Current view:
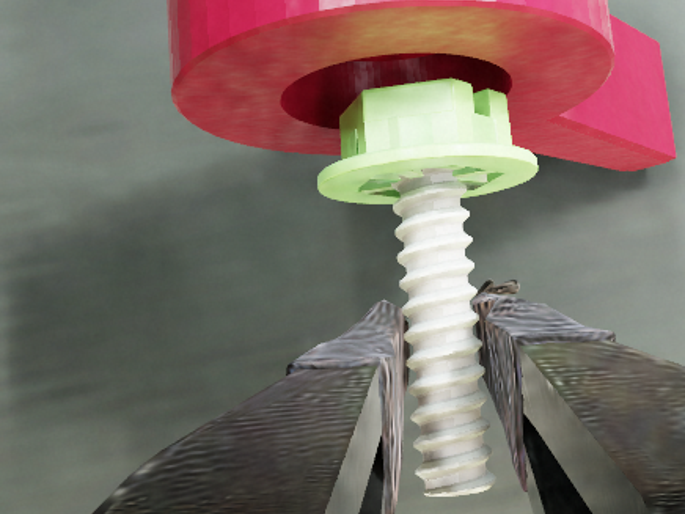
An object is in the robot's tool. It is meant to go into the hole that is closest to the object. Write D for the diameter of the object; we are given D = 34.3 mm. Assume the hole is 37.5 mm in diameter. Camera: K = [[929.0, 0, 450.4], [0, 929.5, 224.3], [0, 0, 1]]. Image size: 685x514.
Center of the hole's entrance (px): (397, 96)
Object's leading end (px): (421, 104)
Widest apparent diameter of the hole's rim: 233 px
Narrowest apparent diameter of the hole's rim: 76 px
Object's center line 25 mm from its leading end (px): (435, 260)
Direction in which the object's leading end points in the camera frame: [-0.09, -0.98, 0.15]
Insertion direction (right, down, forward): [-0.10, -0.98, 0.18]
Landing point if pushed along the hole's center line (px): (419, 87)
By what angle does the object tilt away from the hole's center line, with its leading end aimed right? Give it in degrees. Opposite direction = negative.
0
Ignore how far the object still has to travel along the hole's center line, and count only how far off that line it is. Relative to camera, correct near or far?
Far
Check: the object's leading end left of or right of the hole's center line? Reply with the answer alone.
Right
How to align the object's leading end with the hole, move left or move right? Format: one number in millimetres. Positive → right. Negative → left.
-4
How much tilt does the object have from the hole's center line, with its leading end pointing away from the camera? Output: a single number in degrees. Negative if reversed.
-2
